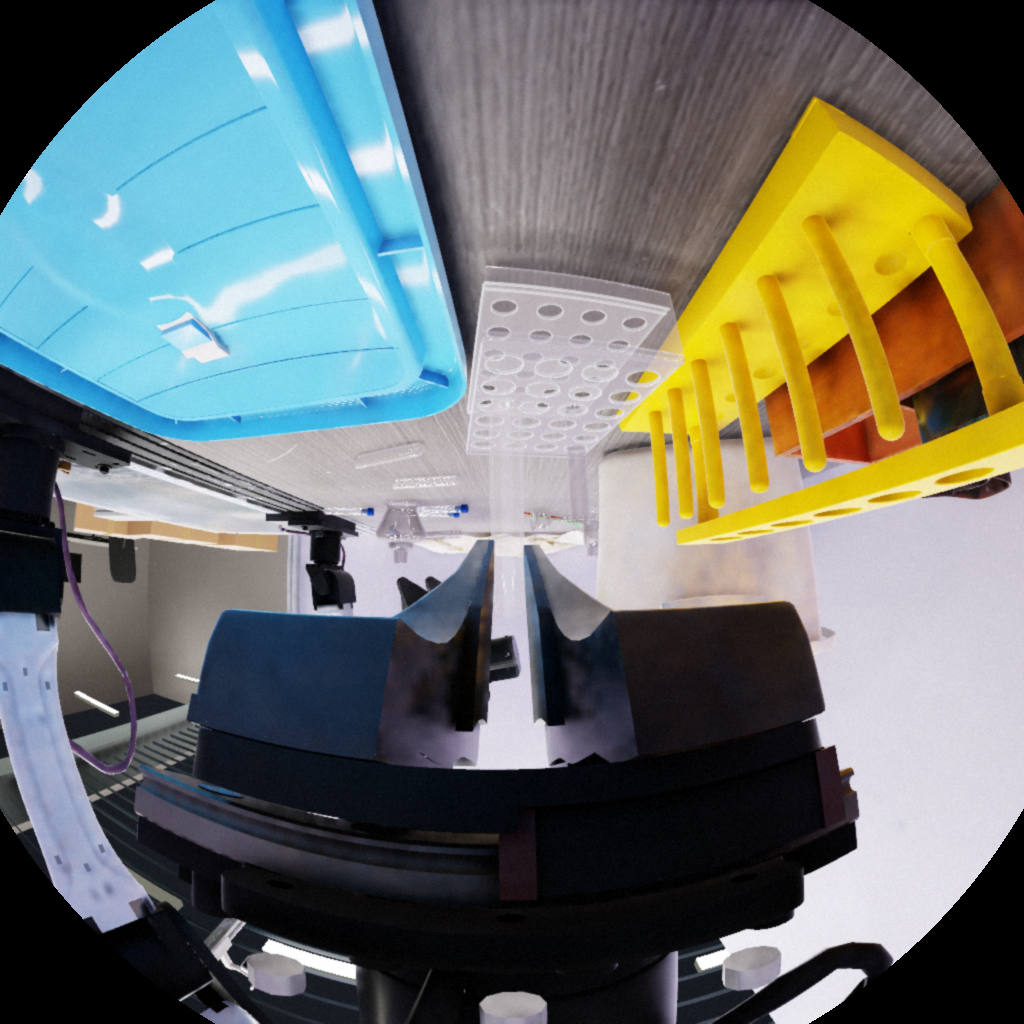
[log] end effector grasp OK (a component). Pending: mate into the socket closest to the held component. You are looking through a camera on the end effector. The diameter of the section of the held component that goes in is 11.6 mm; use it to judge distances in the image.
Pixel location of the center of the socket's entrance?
[504, 365]
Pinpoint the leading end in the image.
[505, 396]
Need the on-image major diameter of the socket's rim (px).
37
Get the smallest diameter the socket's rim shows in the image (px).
18
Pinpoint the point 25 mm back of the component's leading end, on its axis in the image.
[506, 466]
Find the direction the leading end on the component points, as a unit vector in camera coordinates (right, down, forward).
[-0.02, -0.99, -0.10]
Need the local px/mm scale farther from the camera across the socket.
1.3
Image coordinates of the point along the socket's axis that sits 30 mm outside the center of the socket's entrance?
[504, 441]
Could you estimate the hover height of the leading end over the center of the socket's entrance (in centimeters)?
1.4
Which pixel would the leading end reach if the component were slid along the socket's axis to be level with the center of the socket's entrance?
[504, 363]
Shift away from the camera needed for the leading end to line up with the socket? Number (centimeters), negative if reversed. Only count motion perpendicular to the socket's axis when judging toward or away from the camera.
0.2
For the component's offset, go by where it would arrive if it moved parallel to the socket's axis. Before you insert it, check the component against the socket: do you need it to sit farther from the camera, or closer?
Farther
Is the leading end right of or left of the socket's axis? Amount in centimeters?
0.0 cm
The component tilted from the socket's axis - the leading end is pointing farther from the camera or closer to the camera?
closer
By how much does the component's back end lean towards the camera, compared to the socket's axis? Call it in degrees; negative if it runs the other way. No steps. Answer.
-15
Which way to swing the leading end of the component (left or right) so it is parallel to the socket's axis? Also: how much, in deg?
1° right
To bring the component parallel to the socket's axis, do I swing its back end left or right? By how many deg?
1° left
